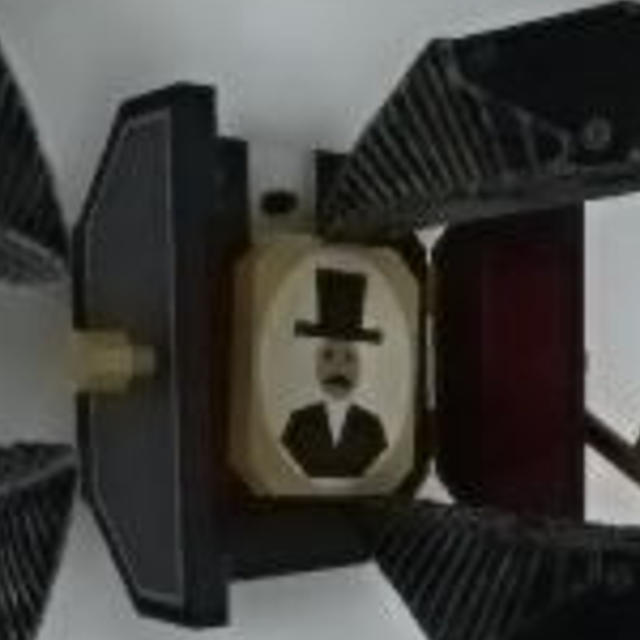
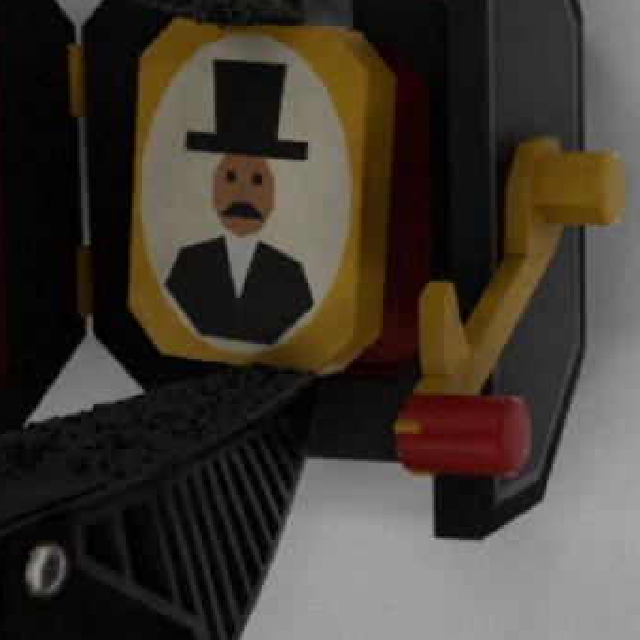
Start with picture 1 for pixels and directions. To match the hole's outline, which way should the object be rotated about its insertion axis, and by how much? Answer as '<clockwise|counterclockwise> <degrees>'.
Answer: counterclockwise 5

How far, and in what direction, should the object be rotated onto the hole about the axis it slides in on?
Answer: 5 degrees counterclockwise

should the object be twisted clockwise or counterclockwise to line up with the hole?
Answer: counterclockwise

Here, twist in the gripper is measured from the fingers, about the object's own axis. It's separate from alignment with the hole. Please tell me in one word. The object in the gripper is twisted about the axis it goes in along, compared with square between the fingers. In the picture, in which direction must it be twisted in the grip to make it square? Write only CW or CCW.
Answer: CCW

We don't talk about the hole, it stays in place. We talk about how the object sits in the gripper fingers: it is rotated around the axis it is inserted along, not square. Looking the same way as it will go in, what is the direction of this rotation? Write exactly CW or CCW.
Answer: CW

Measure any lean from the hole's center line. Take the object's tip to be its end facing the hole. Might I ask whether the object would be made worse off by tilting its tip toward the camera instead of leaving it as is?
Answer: No

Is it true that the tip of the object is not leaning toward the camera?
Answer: Yes

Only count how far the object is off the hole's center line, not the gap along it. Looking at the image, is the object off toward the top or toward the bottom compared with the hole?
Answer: It's off toward the top of the image.

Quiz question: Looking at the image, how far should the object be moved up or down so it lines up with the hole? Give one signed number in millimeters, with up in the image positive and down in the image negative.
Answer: -2.4 mm

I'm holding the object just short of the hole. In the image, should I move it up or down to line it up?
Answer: down
